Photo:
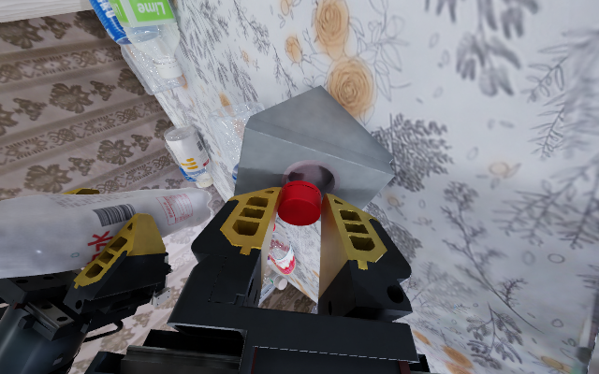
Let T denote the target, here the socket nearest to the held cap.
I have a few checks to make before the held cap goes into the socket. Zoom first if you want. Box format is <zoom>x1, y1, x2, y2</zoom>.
<zoom>220, 110, 350, 240</zoom>
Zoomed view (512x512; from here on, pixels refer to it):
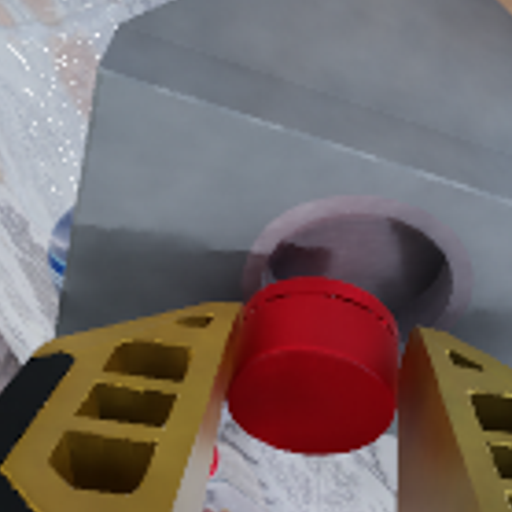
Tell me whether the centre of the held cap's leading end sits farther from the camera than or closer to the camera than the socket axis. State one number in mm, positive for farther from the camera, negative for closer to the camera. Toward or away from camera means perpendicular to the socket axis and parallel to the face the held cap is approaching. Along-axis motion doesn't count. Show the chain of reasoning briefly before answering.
Leading end at (317, 335), socket at (355, 288)
Gap along the axis ≈ 5.8 mm
Pushed straight in, it lands at (318, 312)
Its miss has a component of 24.8 px farther from the camera
Scale that way ≈ 3.82 px/mm
Offset = 24.8 / 3.82 = 6.5 mm
Answer: 6.5
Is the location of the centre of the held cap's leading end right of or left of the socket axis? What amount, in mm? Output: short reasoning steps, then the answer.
Leading end at (317, 335), socket at (355, 288)
Gap along the axis ≈ 5.8 mm
Pushed straight in, it lands at (318, 312)
Its miss has a component of 36.3 px left
Scale that way ≈ 5.41 px/mm
Offset = 36.3 / 5.41 = 6.7 mm
Answer: 6.7 mm left
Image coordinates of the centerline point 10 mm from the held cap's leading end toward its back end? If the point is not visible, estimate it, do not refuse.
(312, 377)
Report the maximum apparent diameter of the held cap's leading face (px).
161
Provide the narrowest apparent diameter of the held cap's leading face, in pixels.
110
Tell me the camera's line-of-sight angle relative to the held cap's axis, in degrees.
47
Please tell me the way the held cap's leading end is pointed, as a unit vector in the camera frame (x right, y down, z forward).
[0.10, -0.70, 0.71]
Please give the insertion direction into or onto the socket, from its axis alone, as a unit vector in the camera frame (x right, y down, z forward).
[0.04, -0.71, 0.70]
